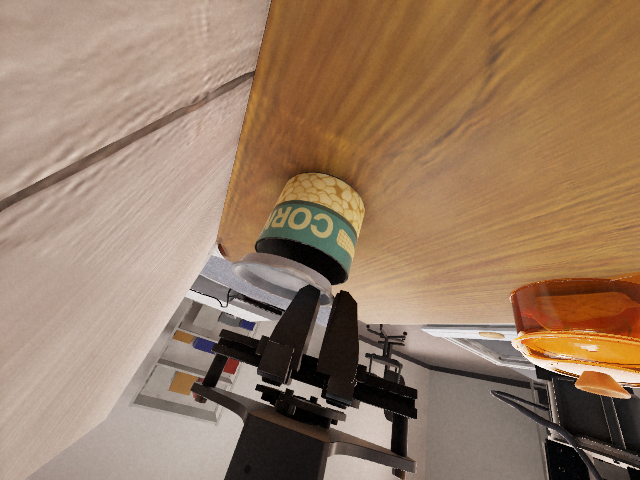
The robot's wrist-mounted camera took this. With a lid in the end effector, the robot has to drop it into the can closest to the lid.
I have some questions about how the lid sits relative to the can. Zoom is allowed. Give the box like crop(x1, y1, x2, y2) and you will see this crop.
crop(210, 180, 410, 380)
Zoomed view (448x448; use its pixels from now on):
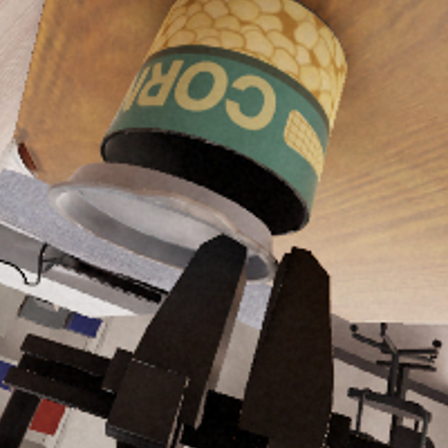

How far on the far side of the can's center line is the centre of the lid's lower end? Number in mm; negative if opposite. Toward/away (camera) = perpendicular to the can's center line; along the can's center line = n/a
-0.7

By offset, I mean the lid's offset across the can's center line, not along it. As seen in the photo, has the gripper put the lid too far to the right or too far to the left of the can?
It has put it too far to the left.

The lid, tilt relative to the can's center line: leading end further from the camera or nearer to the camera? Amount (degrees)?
1 degree nearer

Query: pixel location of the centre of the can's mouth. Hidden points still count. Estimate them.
x=203, y=190

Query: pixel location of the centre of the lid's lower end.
x=173, y=213

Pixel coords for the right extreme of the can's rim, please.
x=299, y=226

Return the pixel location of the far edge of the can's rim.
x=190, y=219

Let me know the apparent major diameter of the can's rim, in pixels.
212

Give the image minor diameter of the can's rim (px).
78

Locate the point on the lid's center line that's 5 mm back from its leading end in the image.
x=167, y=229

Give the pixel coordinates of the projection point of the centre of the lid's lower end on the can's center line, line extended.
x=191, y=220

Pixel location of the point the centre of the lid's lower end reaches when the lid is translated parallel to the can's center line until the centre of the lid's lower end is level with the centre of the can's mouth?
x=185, y=182

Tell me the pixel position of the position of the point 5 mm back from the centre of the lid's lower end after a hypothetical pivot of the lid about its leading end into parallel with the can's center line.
x=167, y=229
